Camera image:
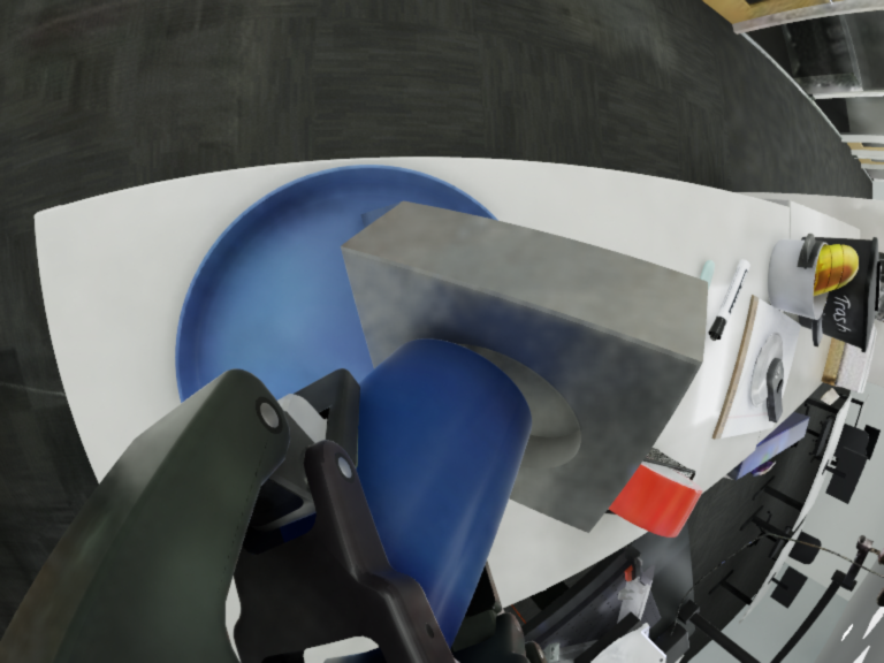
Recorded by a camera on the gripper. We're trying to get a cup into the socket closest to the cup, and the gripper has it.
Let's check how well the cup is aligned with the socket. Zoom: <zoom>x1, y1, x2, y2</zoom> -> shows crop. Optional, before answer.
<zoom>290, 220, 650, 580</zoom>
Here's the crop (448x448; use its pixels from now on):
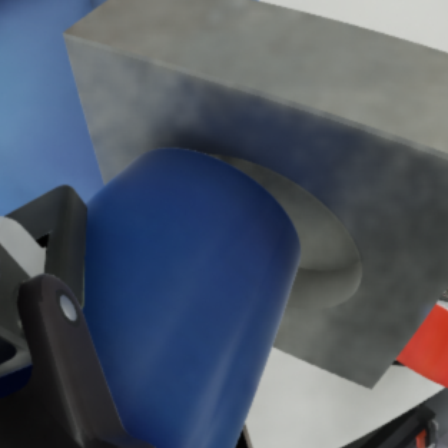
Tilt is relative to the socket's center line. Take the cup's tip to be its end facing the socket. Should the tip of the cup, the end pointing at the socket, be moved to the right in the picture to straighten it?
Yes
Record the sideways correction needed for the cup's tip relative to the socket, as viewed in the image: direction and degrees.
Right, 2°
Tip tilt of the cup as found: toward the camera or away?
As found, the tip is tilted 2° away from the camera.
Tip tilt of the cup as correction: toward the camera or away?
As correction, the tip should be tilted 2° toward the camera.
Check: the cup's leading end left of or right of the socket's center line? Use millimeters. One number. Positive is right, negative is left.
-14
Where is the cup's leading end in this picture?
(210, 221)
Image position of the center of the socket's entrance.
(253, 241)
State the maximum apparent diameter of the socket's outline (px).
225
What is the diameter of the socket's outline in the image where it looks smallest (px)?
120
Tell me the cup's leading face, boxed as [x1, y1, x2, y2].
[128, 145, 302, 283]
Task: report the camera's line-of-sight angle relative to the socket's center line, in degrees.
59
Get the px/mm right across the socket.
3.4
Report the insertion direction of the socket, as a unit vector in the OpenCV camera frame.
[0.52, -0.62, 0.59]
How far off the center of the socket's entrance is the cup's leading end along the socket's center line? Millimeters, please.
3 mm
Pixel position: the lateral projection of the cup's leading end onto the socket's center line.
(249, 247)
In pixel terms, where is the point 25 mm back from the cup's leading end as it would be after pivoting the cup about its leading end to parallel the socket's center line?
(163, 286)
